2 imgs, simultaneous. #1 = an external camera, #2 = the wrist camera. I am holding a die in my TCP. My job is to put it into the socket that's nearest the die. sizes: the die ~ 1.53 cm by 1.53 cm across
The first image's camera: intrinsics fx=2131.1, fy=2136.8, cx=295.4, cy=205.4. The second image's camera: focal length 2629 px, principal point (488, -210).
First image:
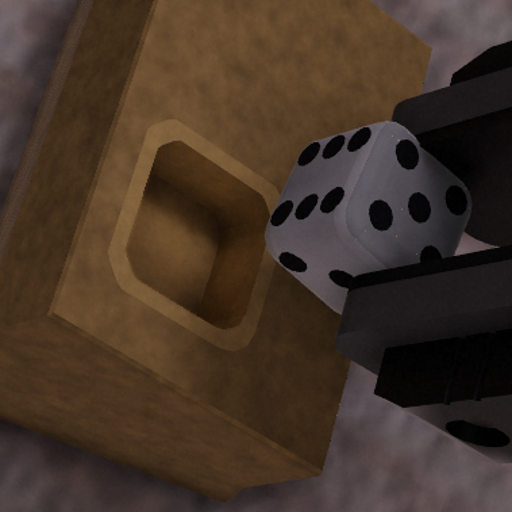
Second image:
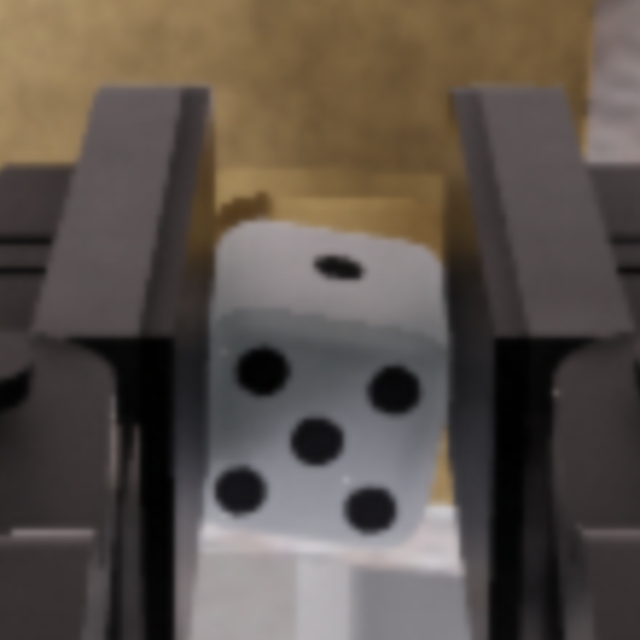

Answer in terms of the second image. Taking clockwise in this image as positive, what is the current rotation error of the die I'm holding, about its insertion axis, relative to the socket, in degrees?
+8°
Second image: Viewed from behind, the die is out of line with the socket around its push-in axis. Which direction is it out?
Clockwise
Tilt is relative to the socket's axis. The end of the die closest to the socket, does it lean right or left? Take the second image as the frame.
It leans left.
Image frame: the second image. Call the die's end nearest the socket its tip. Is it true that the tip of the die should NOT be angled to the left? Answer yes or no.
yes
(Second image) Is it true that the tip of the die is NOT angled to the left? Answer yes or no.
no
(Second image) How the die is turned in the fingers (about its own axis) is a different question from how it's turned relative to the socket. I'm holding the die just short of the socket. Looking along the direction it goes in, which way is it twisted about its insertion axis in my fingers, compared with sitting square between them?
Clockwise
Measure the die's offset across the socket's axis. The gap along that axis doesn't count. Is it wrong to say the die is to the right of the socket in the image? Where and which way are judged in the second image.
Yes
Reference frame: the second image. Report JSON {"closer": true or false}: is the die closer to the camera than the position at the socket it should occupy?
{"closer": true}
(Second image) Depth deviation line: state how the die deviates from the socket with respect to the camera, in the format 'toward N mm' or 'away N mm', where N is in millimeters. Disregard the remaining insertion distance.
toward 5.5 mm
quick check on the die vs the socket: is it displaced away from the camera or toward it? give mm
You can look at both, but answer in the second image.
toward the camera, 5.5 mm
